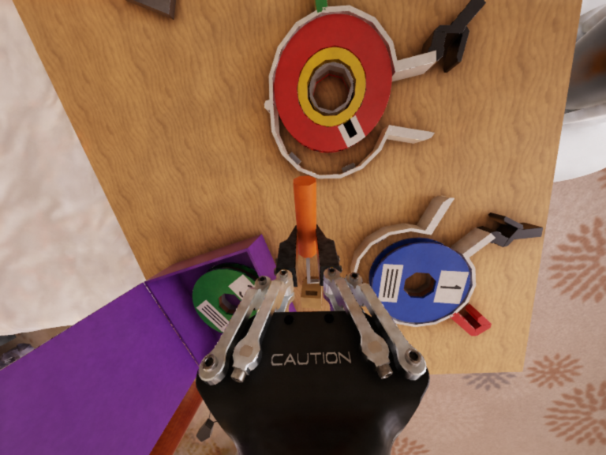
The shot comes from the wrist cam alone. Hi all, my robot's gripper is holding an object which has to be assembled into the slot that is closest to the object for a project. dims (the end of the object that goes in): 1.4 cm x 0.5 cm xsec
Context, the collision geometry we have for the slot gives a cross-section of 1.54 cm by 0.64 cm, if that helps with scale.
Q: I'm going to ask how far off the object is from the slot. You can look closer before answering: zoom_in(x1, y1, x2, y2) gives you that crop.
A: zoom_in(250, 230, 350, 330)
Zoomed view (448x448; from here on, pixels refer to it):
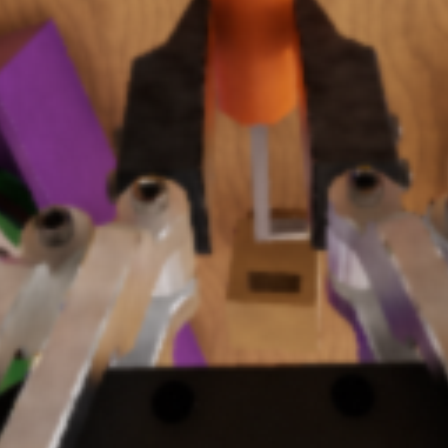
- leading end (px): (281, 232)
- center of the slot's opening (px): (273, 282)
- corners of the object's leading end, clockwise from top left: (254, 225), (307, 222), (309, 239), (255, 242)
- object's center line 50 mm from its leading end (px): (278, 96)
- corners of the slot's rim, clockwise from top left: (247, 270), (301, 274), (300, 294), (245, 290)
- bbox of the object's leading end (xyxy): [254, 222, 309, 242]
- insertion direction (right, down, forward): [0.06, 0.81, 0.59]
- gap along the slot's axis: 26 mm
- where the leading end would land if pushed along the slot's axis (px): (283, 291)
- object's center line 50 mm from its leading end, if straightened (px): (275, 89)
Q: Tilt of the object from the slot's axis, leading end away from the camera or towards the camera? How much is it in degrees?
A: away, 2 degrees
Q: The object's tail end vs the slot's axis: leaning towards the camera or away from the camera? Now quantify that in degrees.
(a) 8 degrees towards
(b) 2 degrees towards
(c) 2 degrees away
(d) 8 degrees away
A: b
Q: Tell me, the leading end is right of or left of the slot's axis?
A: right
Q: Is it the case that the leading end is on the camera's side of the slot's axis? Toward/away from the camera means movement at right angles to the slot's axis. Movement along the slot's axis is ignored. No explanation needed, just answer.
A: yes
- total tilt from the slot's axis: 2 degrees
